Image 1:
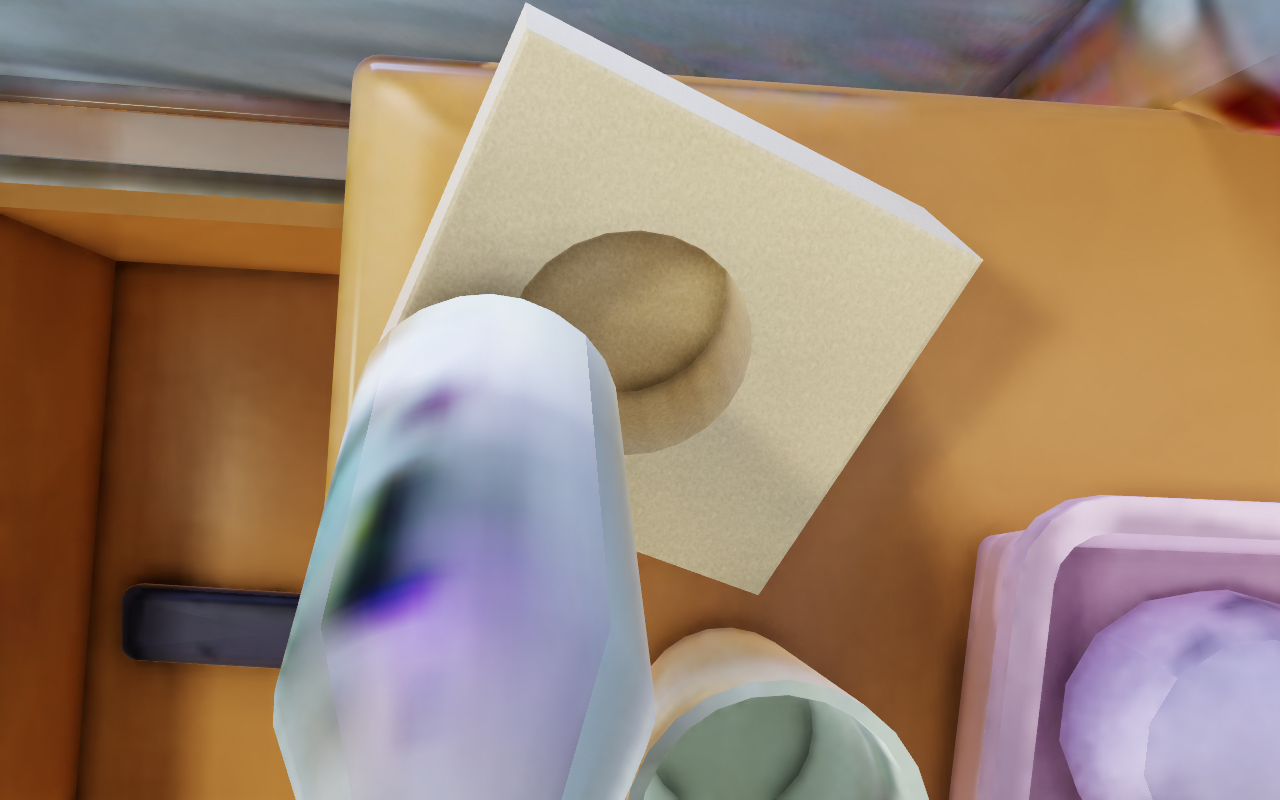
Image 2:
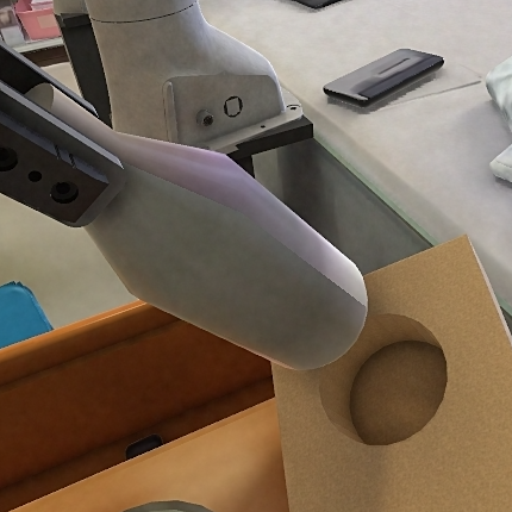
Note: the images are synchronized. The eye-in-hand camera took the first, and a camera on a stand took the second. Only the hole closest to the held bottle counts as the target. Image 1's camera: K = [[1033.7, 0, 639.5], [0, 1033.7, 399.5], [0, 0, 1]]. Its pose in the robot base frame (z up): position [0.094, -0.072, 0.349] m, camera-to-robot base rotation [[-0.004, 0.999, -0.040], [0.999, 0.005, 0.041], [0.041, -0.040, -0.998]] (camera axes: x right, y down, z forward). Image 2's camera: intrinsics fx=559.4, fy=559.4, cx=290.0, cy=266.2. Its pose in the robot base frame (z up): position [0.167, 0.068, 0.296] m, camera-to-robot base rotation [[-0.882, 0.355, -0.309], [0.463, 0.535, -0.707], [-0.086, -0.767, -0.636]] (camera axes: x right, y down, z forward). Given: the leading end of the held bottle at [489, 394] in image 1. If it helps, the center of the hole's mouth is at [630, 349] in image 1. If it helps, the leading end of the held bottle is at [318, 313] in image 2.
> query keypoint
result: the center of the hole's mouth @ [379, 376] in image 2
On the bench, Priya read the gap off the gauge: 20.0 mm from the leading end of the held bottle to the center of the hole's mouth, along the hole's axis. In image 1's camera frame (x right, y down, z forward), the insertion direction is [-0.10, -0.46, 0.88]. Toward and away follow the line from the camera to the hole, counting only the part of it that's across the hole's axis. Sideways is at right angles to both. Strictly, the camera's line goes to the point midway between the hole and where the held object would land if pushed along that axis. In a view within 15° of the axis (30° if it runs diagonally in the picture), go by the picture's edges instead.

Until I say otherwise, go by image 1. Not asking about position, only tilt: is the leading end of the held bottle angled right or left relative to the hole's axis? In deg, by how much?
right, 1°

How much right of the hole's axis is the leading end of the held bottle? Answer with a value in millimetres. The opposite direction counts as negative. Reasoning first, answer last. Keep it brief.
Leading end at [489, 394], hole at [630, 349]
Gap along the axis ≈ 20.0 mm
Pushed straight in, it lands at [492, 356]
Its miss has a component of 138.5 px left
Scale that way ≈ 4.11 px/mm
Offset = 138.5 / 4.11 = 33.7 mm
=> -33.7

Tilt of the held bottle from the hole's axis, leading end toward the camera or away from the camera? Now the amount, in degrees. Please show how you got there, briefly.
Leading end at [489, 394]
50 mm back along its center line: [480, 539]
If it were straight, that would be at [482, 519]
The difference has a component of 20.1 px away from the camera
At about 4.53 px/mm, that's 20.1 / 4.53 = 4.4 mm
Its back end leans asin(4.4 / 50) = 5° that way, so its leading end points toward the camera
=> toward, 5°
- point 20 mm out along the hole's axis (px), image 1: [638, 385]
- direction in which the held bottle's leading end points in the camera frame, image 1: [-0.09, -0.54, 0.84]
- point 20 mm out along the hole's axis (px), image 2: [362, 361]
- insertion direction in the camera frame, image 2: [0.48, 0.45, 0.75]
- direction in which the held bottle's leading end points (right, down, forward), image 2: [0.55, 0.39, 0.74]
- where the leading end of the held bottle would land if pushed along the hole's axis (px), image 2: [336, 329]
